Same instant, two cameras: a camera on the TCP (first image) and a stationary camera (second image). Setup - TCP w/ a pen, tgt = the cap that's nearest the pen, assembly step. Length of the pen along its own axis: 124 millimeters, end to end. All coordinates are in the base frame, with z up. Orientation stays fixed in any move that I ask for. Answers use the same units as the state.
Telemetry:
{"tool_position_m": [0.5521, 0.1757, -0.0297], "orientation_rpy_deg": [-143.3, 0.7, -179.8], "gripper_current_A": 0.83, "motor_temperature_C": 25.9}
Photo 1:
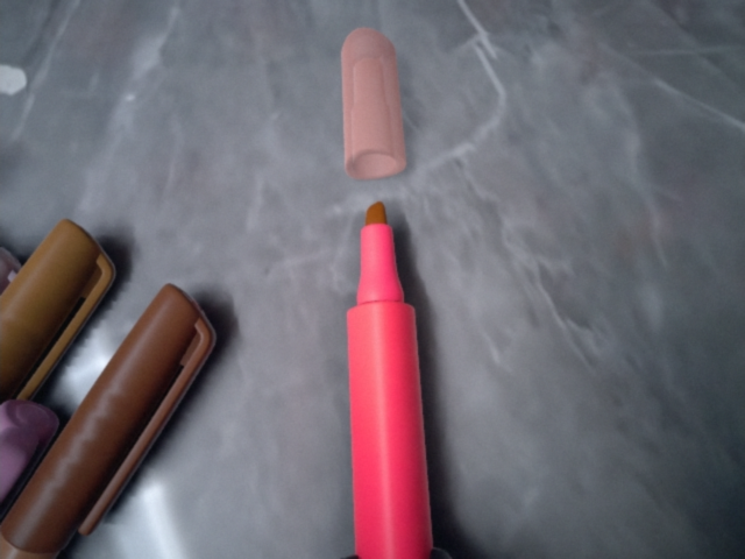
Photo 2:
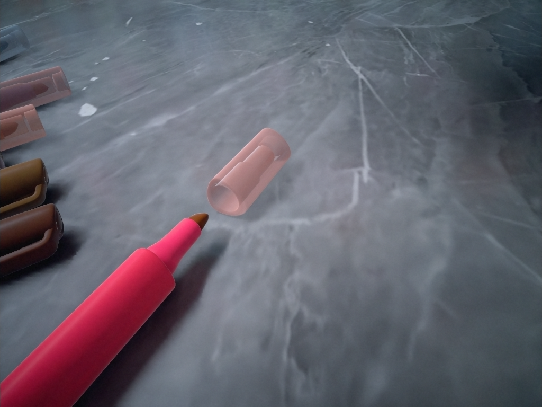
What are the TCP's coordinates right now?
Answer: [0.5521, 0.1757, -0.0297]
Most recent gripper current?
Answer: 0.83 A
